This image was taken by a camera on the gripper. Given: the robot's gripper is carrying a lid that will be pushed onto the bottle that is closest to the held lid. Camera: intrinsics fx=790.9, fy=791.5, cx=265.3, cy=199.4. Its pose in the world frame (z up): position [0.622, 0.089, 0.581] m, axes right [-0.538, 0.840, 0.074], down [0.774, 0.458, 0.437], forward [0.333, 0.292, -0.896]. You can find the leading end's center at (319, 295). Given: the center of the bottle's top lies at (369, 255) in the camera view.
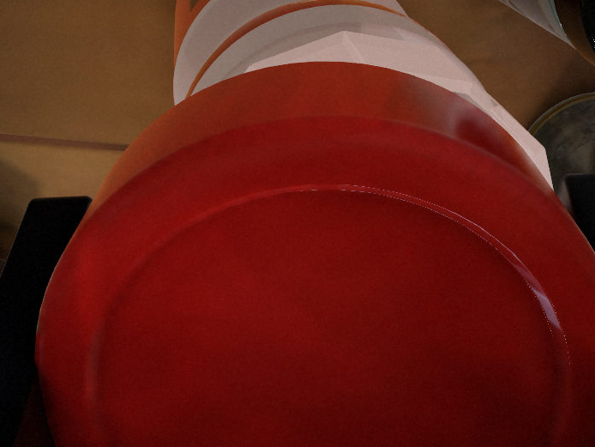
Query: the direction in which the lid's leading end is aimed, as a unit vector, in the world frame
[-0.04, 0.12, -0.99]
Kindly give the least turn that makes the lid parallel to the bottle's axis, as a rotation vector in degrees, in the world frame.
[-7, -2, 0]
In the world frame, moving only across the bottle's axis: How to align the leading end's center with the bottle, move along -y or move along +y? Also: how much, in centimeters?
+y, 0.6 cm
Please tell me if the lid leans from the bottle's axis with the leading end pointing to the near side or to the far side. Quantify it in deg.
far side, 4°
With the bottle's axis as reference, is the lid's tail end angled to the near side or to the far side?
near side
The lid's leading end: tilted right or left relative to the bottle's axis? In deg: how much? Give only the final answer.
right, 6°
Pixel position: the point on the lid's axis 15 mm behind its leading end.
(321, 376)
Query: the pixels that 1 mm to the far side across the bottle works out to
6.9
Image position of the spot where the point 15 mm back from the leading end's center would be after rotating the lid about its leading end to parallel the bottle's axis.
(340, 380)
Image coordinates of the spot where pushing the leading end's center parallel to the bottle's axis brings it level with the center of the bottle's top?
(309, 257)
